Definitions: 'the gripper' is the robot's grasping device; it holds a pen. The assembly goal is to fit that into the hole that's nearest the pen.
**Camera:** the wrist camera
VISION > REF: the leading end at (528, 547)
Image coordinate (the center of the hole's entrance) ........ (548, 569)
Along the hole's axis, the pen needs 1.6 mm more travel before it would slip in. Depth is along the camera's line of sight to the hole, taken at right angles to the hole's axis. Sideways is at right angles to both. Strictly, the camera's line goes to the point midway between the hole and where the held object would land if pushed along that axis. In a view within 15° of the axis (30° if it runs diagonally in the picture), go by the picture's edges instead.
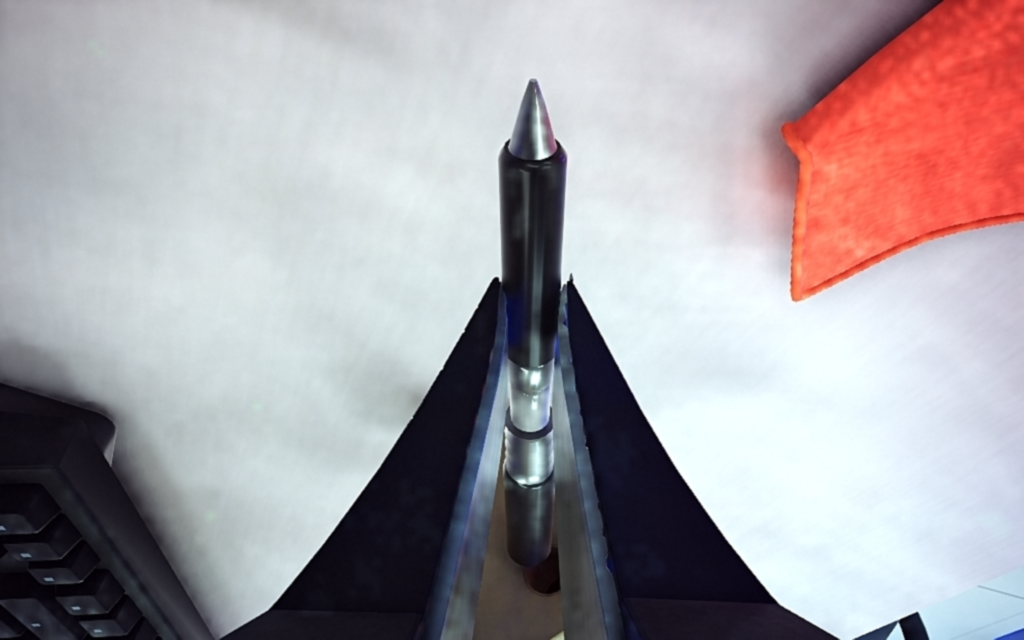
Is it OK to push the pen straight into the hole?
Not yet. Swing the pen's tail end 14.3 degrees left and 8.1 degrees away from the camera, pivoting on its leading end. Shift the pen 1.4 mm right and 7.7 mm toward the camera. Then slide it straight in.
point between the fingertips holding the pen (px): (530, 304)
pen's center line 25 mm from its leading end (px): (529, 498)
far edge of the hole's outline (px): (537, 551)
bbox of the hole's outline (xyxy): [525, 547, 572, 593]
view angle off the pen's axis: 26.2 degrees
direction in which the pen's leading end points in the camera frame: [0.01, 0.71, 0.71]
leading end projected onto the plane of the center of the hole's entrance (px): (530, 549)
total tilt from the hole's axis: 16.4 degrees
